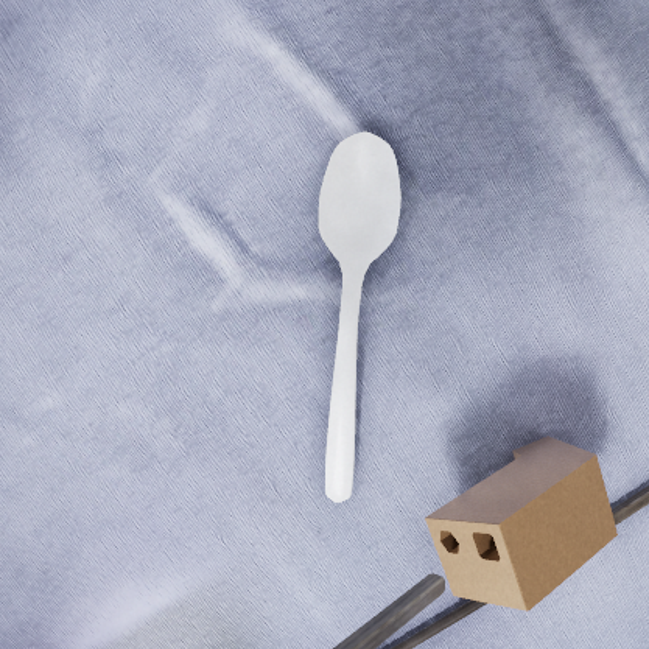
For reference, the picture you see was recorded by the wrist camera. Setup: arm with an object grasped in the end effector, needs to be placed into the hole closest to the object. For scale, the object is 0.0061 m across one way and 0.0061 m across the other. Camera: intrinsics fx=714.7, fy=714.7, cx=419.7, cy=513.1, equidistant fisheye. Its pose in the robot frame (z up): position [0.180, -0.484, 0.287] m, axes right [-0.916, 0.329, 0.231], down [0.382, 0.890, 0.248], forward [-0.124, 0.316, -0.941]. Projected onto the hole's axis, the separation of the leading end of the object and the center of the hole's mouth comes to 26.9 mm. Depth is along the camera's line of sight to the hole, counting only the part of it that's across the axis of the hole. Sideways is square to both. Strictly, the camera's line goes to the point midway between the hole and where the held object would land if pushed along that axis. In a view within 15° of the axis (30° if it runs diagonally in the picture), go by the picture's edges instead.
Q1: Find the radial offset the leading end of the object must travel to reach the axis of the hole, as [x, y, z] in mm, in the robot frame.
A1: [2.7, 3.0, -5.3]
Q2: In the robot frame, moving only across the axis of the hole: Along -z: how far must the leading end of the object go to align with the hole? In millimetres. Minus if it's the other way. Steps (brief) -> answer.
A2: Move down in the image ≈ -0.2 mm, along [-0.21, 0.88, 0.42]
Move farther from the camera ≈ 6.6 mm, along [0.39, 0.47, -0.79]
z: -0.2 × 0.42 + 6.6 × -0.79 = -5.3 mm
Answer: +5.3
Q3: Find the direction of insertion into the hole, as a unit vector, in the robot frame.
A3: [-0.89, 0.00, -0.45]
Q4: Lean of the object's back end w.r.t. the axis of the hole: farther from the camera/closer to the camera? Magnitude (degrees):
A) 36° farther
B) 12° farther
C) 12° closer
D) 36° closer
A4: C
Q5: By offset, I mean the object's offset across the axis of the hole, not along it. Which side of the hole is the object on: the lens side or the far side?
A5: the lens side
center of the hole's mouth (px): [486, 546]
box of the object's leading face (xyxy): [432, 570, 447, 590]
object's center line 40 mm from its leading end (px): [358, 645]
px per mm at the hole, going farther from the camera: 1.7
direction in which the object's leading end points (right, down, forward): [0.59, -0.40, 0.70]
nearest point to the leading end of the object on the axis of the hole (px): [431, 586]
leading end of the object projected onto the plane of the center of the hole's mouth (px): [495, 540]
